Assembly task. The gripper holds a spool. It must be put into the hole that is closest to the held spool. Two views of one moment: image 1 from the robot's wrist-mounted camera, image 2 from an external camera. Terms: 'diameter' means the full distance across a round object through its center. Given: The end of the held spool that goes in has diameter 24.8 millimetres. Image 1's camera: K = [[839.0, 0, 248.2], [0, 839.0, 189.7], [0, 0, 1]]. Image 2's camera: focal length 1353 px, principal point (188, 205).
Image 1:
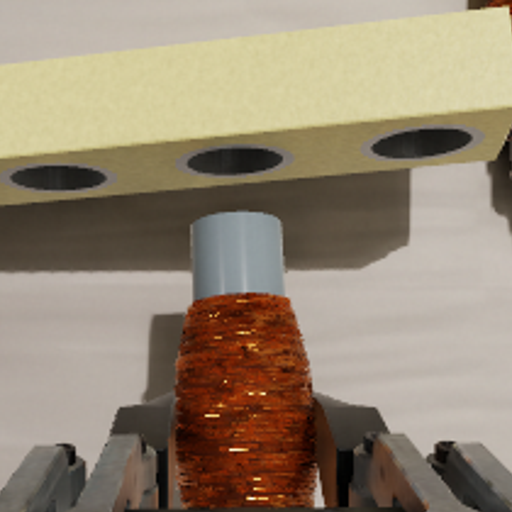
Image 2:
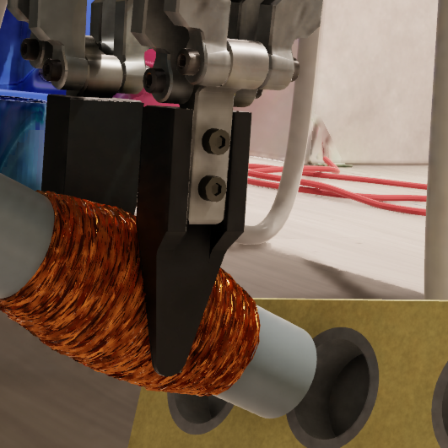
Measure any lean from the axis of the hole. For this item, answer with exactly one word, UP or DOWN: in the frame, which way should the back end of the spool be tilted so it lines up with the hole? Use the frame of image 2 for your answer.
DOWN

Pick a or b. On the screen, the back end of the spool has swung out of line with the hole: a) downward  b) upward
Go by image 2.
b
